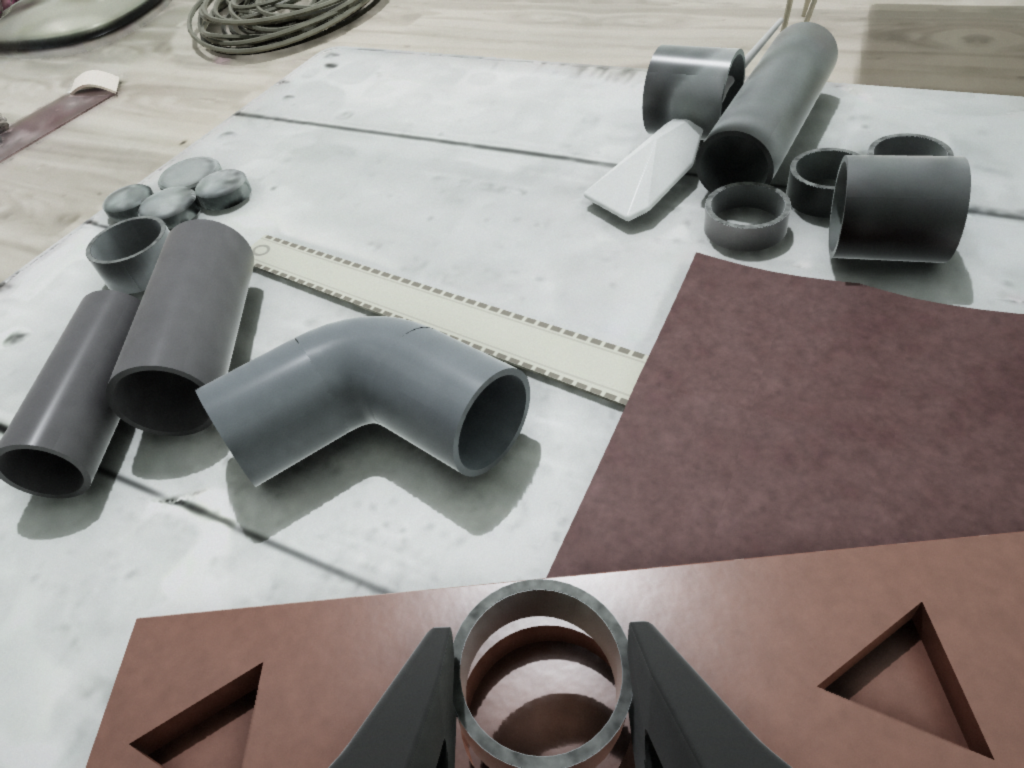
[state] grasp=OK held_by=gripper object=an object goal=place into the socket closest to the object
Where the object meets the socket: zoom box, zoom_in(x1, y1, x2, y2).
zoom_in(390, 458, 700, 768)
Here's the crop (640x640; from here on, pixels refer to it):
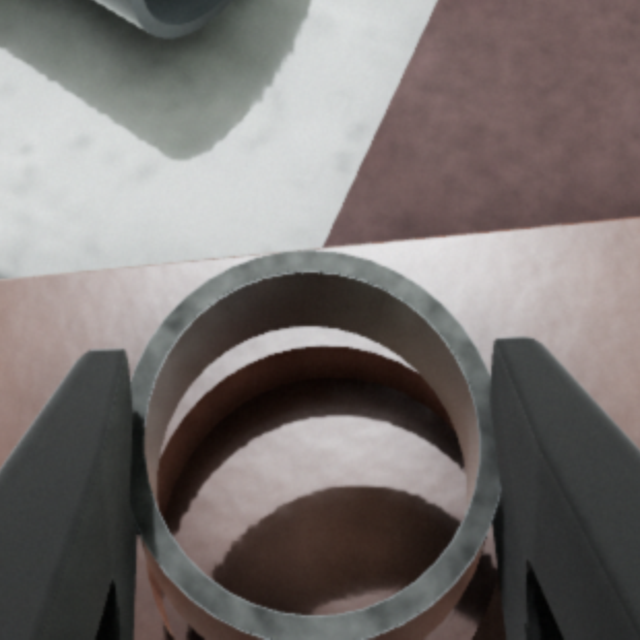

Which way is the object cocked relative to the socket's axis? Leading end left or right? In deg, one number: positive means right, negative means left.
-5

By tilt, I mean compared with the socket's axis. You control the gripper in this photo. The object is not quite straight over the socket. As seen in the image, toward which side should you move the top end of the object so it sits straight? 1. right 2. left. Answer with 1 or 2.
2

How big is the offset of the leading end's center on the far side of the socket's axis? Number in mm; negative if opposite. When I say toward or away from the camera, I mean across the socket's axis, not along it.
0

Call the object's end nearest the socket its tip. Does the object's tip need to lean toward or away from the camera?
It needs to lean toward the camera.

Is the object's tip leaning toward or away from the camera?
It's leaning away from the camera.

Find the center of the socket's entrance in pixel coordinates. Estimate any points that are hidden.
[321, 518]

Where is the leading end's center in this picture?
[311, 477]

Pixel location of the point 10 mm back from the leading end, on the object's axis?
[311, 435]

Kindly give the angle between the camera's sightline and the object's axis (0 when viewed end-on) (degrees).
16°

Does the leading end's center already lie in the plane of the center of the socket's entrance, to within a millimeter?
No

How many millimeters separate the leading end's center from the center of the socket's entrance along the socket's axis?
9 mm

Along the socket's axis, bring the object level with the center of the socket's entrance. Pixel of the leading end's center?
[322, 516]

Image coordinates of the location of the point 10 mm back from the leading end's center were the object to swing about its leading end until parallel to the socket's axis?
[296, 426]

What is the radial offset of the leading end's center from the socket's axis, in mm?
0 mm
